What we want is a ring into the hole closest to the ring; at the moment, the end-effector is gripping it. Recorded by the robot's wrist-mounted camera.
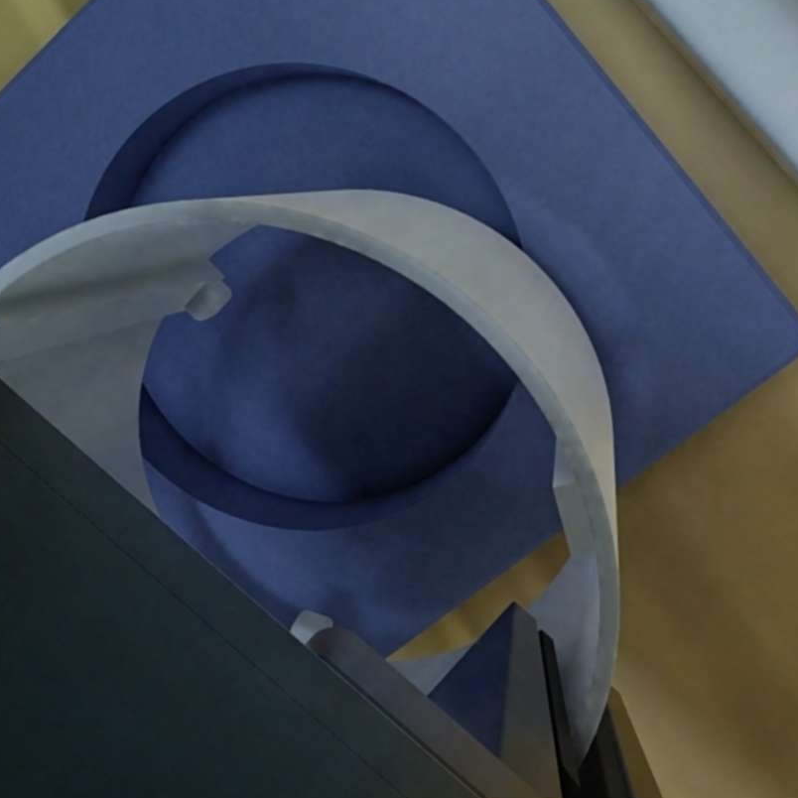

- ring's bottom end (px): x=361, y=441
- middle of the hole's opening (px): x=294, y=306
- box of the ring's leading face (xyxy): [128, 189, 613, 671]
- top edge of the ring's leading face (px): x=357, y=189
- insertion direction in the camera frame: [0.15, -0.17, 0.97]
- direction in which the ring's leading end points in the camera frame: [0.16, -0.18, 0.97]
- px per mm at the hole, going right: 5.4
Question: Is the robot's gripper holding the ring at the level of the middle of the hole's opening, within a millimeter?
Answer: no
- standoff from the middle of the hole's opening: 15.3 mm
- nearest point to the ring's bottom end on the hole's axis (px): x=267, y=317
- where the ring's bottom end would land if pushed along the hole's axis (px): x=380, y=420
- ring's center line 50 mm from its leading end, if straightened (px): x=265, y=548
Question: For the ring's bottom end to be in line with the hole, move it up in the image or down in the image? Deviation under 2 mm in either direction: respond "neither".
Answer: up
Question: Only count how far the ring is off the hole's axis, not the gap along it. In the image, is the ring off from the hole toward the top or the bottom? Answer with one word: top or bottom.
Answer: bottom
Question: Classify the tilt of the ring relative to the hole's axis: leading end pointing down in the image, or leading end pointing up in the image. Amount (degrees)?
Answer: up, 0.5 degrees
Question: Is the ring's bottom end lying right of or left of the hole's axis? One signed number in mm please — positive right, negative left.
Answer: 15.6
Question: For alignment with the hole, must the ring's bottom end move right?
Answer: no
